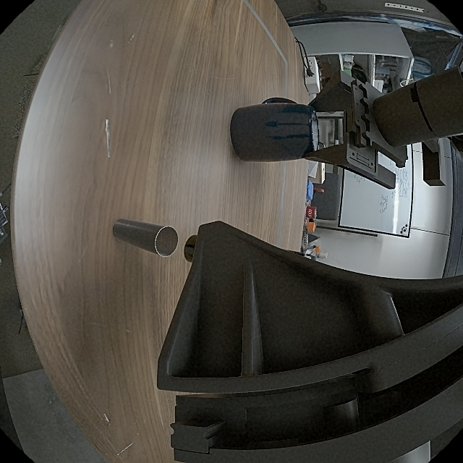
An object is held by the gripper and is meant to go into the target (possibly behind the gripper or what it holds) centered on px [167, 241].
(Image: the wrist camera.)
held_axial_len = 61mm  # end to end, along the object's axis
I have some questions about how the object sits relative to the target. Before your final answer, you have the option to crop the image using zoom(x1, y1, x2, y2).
zoom(130, 180, 230, 280)
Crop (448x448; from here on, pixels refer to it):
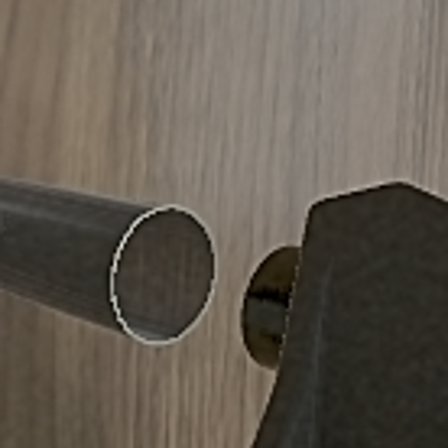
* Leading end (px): (280, 307)
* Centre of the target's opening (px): (167, 276)
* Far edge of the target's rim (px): (212, 287)
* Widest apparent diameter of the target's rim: 133 px
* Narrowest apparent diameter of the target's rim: 97 px
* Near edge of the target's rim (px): (117, 263)
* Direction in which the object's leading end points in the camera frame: [-0.87, -0.15, 0.46]
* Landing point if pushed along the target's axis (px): (188, 283)
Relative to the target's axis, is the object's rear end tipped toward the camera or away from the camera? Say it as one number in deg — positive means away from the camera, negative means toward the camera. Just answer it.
3.4
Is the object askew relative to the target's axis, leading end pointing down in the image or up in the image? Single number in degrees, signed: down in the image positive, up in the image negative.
-0.3
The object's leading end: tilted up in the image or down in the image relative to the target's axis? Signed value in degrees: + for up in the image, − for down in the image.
0.3
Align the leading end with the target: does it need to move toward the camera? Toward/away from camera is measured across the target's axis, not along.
Yes
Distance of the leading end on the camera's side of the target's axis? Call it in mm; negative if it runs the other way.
-4.2
